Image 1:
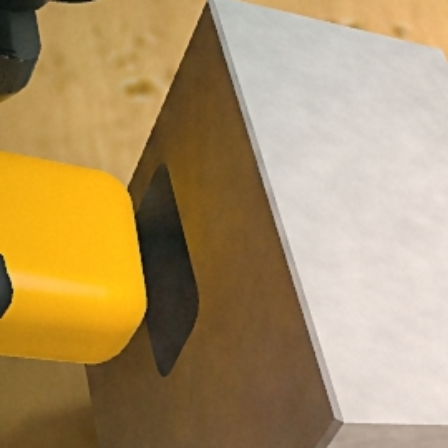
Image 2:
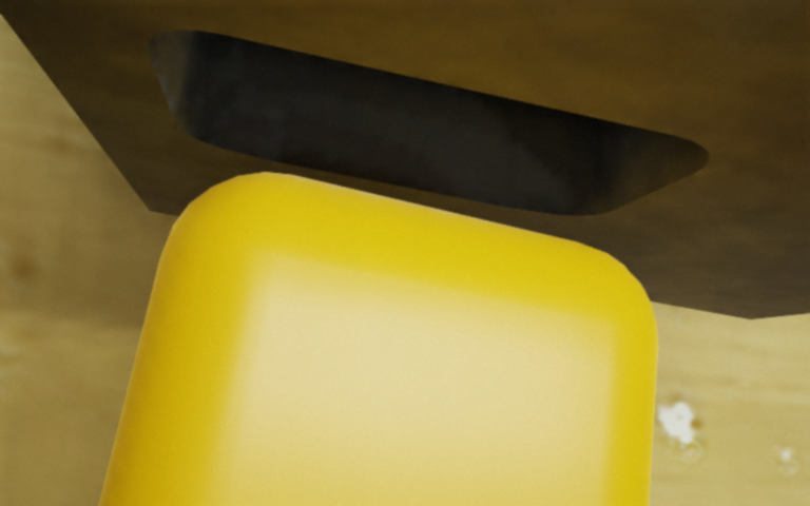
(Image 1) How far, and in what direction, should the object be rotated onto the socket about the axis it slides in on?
4 degrees counterclockwise

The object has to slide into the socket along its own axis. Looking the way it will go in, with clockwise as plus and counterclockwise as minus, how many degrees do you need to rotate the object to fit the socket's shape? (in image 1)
-4°

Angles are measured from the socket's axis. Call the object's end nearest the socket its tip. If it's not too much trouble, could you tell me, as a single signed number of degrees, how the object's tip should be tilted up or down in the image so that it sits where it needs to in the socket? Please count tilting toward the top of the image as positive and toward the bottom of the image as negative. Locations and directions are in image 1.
+3°

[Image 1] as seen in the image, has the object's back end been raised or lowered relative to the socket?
it's been raised.

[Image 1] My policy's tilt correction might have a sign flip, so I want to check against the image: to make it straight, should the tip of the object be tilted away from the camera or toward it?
The tip should be tilted toward the camera.

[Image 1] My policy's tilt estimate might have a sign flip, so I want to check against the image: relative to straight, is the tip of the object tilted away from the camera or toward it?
The tip is tilted away from the camera.

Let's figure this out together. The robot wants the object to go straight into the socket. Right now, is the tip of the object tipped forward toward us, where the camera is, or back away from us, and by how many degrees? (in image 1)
Back away from us, 2 degrees.

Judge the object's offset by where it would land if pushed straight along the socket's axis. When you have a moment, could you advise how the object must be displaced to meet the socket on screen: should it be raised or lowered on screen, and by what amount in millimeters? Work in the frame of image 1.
Raised, 1 mm

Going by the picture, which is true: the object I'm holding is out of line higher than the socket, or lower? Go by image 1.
lower

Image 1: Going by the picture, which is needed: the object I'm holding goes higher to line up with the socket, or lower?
higher
